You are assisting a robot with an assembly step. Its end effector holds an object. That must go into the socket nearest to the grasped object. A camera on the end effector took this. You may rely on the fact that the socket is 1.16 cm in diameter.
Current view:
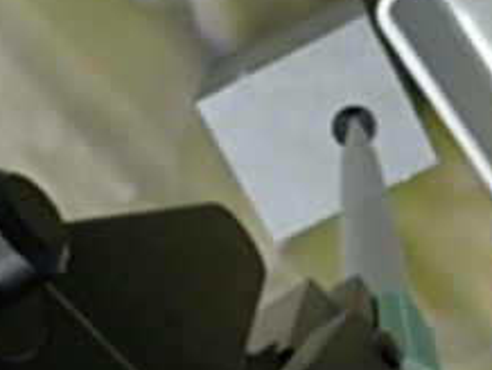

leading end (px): [354, 122]
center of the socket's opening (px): [354, 127]
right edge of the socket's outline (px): [377, 127]
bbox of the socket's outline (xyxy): [331, 105, 377, 149]
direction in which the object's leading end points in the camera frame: [0.01, -0.32, 0.95]
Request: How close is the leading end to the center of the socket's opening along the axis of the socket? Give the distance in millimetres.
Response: Hard to tell from nearly end-on: probably 0 to 29 mm. A side view would settle it.
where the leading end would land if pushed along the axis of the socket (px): [353, 116]
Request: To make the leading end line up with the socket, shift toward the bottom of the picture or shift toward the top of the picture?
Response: down
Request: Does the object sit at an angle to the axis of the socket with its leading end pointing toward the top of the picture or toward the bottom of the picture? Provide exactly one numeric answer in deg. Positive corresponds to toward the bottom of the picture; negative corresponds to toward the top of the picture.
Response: -1
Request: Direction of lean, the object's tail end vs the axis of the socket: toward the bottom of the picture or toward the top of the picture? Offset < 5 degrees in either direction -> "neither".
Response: neither
